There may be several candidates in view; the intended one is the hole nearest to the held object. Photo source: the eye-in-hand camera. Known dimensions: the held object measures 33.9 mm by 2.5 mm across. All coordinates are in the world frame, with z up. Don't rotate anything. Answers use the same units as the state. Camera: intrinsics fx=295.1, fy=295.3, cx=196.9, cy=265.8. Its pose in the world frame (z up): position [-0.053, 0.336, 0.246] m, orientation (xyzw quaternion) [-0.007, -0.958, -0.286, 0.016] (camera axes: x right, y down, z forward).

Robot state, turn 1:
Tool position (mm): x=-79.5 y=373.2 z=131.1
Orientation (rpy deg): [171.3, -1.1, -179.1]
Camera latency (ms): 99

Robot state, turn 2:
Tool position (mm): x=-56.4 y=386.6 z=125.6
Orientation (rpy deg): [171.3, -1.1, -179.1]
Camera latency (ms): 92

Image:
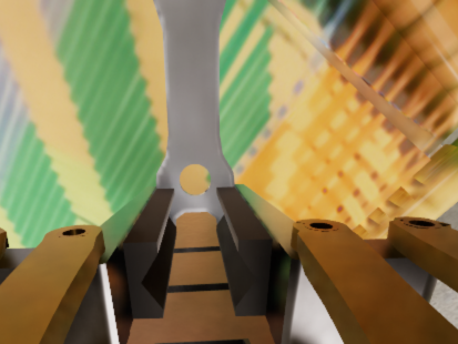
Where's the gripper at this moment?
x=-56.4 y=386.6 z=125.6

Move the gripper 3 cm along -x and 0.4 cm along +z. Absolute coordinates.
x=-86.4 y=386.6 z=129.6

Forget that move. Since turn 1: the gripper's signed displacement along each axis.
x=23.1 y=13.4 z=-5.5
